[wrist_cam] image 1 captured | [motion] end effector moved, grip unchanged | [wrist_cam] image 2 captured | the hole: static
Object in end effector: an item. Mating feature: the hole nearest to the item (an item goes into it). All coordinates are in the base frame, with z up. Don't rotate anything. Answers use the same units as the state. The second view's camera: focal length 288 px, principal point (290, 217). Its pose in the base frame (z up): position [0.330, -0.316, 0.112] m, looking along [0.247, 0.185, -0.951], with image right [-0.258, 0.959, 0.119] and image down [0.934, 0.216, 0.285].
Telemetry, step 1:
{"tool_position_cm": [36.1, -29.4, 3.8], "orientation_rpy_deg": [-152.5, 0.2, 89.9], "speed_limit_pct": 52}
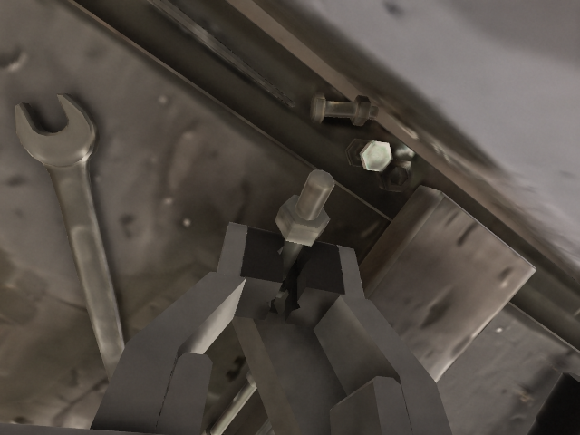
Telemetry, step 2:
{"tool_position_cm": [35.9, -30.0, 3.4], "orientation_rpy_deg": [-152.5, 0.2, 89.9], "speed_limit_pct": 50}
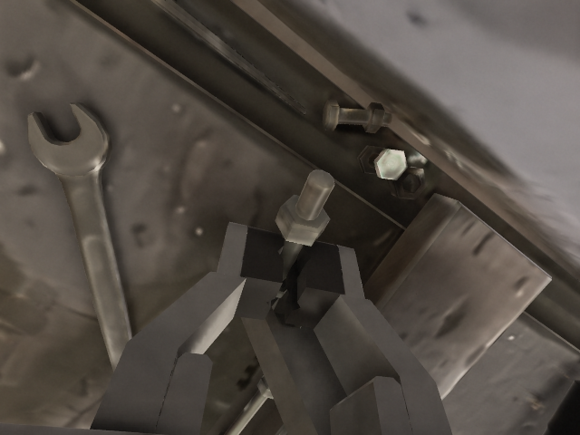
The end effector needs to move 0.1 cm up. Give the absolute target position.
[35.9, -30.0, 3.5]
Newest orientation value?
[-152.5, 0.2, 89.9]
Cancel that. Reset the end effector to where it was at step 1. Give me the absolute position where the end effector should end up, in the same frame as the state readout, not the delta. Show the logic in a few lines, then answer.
Now at [35.9, -30.0, 3.4]
Move by [0.2, 0.6, 0.4]
x: 35.9 + 0.2 = 36.1
y: -30.0 + 0.6 = -29.4
z: 3.4 + 0.4 = 3.8
=> [36.1, -29.4, 3.8]
